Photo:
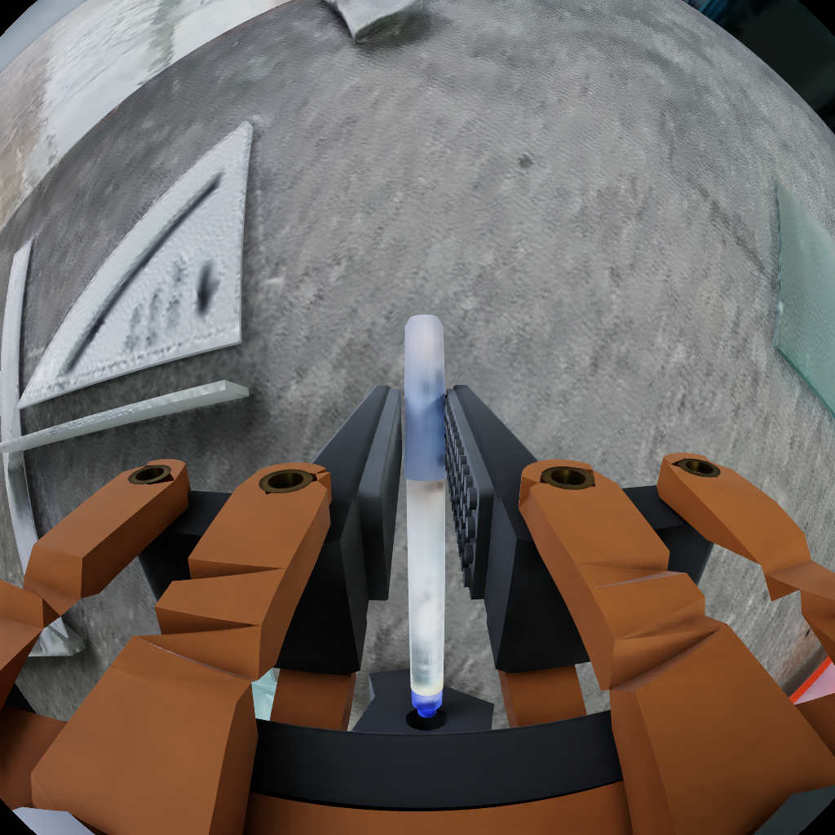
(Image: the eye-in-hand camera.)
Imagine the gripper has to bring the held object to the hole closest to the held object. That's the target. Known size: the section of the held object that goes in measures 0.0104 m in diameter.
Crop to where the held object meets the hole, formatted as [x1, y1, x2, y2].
[330, 620, 490, 780]
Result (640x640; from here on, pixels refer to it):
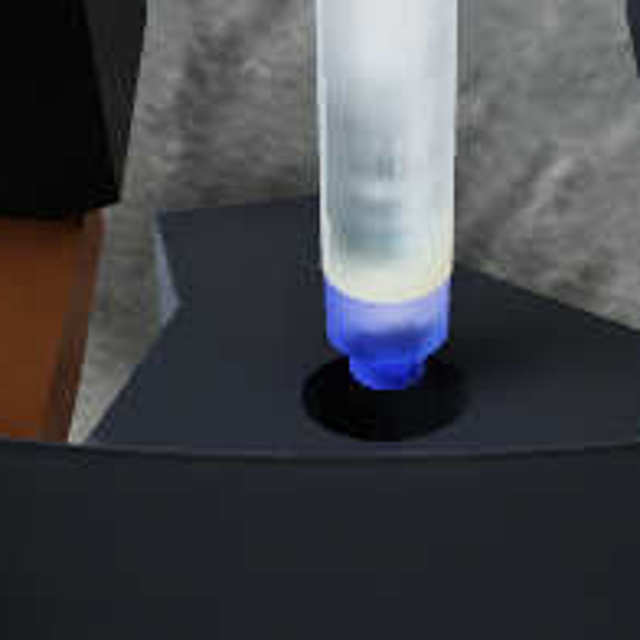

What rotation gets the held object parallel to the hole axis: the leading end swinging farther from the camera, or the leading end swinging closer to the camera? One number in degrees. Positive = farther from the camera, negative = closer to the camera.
-9

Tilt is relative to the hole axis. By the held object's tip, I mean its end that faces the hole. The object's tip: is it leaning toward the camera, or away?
away

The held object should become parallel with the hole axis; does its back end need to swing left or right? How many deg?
0°

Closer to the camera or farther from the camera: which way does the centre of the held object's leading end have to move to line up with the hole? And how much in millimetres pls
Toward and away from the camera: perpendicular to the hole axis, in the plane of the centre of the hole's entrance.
Closer, 2.5 mm

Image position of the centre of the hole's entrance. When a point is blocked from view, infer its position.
(385, 393)

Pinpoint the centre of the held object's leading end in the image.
(387, 366)

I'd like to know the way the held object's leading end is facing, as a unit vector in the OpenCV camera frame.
[0.01, 1.00, 0.02]

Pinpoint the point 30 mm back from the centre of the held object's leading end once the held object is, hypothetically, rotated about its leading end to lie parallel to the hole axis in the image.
(385, 87)
